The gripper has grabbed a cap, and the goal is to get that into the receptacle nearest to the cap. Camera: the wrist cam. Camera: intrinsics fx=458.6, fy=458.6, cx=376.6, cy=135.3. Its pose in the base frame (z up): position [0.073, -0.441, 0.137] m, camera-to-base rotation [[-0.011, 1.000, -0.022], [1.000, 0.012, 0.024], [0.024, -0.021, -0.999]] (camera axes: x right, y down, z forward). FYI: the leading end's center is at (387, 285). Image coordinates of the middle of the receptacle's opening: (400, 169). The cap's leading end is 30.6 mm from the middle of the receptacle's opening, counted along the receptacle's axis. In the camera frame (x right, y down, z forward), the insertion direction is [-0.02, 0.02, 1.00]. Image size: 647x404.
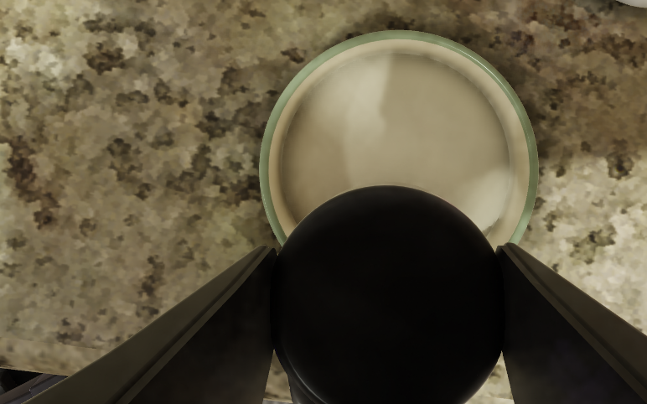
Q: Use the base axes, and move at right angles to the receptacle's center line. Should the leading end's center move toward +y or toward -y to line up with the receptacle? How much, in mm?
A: +y, 4 mm
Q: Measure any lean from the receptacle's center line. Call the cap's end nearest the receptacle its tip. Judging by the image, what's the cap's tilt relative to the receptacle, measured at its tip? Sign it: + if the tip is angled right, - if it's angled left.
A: 4°
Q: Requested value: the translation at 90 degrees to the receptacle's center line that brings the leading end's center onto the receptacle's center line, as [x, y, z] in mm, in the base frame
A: [-20.9, 4.5, 0.0]
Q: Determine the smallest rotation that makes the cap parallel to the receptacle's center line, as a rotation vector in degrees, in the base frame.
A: [-4, 0, 0]
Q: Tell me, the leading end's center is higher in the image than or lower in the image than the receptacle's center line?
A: Lower
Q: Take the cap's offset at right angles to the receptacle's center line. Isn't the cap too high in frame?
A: No
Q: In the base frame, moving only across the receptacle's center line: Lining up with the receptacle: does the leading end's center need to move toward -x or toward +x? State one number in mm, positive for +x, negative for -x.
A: -21
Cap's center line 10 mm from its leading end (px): (386, 302)
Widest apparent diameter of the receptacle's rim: 266 px
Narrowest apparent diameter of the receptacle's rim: 262 px
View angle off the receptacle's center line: 5 degrees
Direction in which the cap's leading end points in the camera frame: [0.04, 0.03, 1.00]
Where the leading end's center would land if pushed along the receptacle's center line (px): (382, 249)
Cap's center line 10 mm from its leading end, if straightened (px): (390, 302)
